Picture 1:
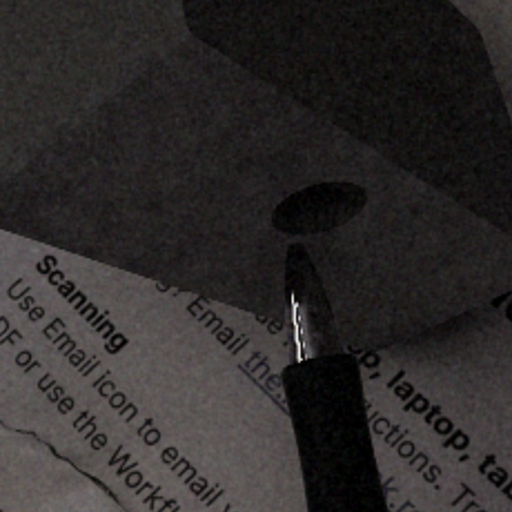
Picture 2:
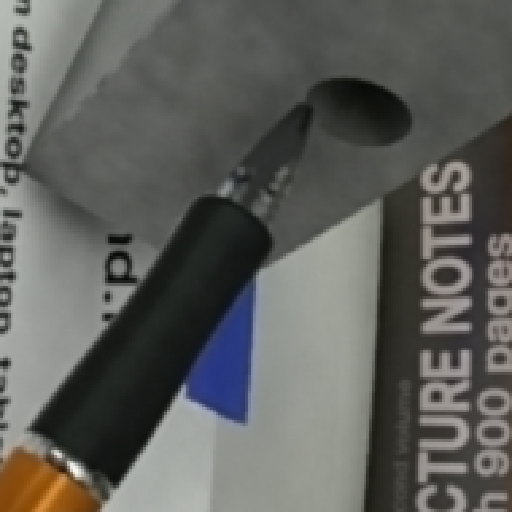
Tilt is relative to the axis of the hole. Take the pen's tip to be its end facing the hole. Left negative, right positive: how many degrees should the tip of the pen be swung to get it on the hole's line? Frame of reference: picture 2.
-12°
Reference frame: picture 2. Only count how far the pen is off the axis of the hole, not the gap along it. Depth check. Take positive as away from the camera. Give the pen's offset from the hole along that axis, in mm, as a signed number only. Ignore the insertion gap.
-0.7
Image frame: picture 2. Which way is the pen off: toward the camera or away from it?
Toward the camera, 0.7 mm.
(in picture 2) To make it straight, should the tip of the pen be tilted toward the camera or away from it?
The tip should be tilted 6° away from the camera.
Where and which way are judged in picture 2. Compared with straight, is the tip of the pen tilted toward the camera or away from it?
The tip is tilted 6° toward the camera.
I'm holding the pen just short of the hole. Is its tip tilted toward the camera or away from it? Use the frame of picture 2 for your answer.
Toward the camera.
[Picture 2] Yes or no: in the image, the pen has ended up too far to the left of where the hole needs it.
Yes
